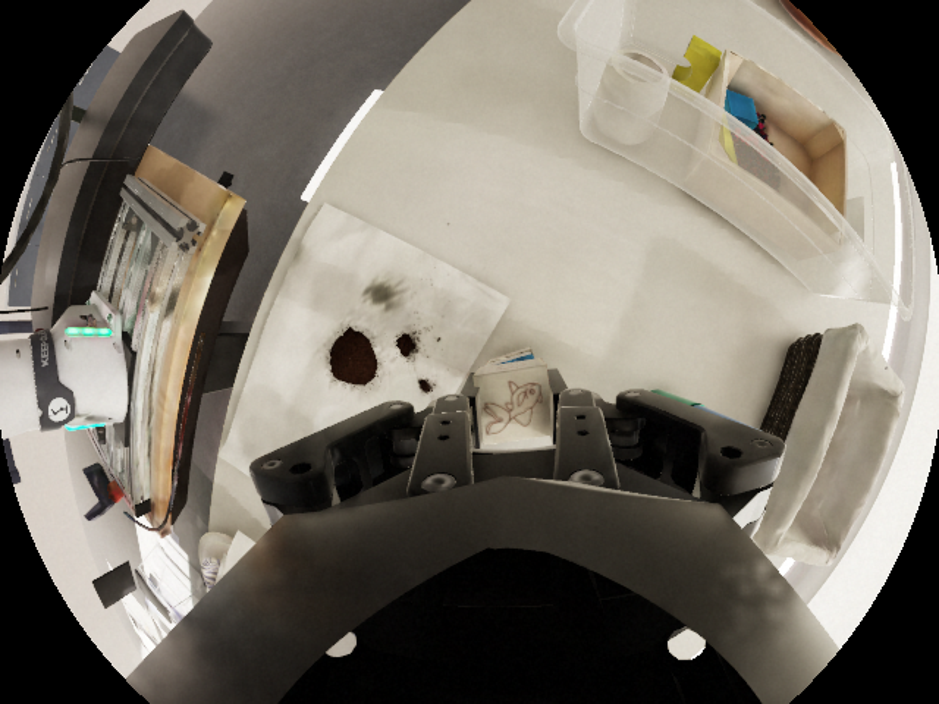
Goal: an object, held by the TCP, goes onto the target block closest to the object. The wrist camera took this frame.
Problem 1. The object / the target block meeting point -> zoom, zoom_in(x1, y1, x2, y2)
zoom_in(430, 330, 580, 480)
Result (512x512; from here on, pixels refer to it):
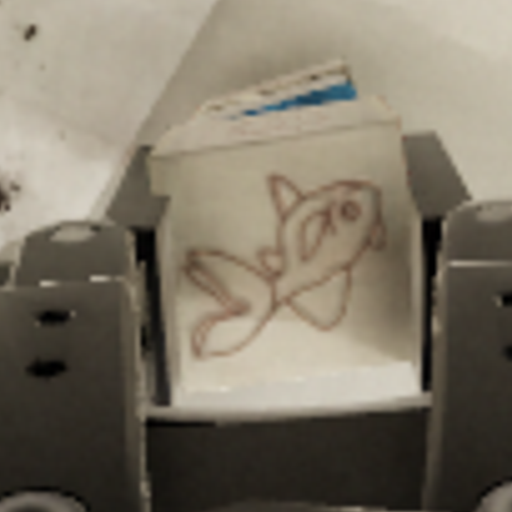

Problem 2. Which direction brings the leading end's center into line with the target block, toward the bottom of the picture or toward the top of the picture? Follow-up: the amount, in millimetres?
0 mm

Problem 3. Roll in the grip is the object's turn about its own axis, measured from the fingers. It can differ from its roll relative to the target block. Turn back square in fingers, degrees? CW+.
+6°

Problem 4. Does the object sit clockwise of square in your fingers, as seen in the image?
No

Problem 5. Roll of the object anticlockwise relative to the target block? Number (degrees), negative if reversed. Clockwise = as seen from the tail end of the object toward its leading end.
-8

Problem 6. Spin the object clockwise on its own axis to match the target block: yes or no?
no

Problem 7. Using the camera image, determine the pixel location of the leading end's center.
(290, 212)

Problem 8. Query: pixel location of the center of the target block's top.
(290, 194)

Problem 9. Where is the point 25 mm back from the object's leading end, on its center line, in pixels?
(291, 253)

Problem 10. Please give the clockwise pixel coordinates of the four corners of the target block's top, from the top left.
(173, 133), (353, 77), (405, 252), (227, 305)

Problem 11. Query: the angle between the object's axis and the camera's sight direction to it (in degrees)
11°

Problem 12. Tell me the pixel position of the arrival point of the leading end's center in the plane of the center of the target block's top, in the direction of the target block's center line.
(289, 192)

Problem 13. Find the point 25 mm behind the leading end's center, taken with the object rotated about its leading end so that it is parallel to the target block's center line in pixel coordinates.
(290, 248)
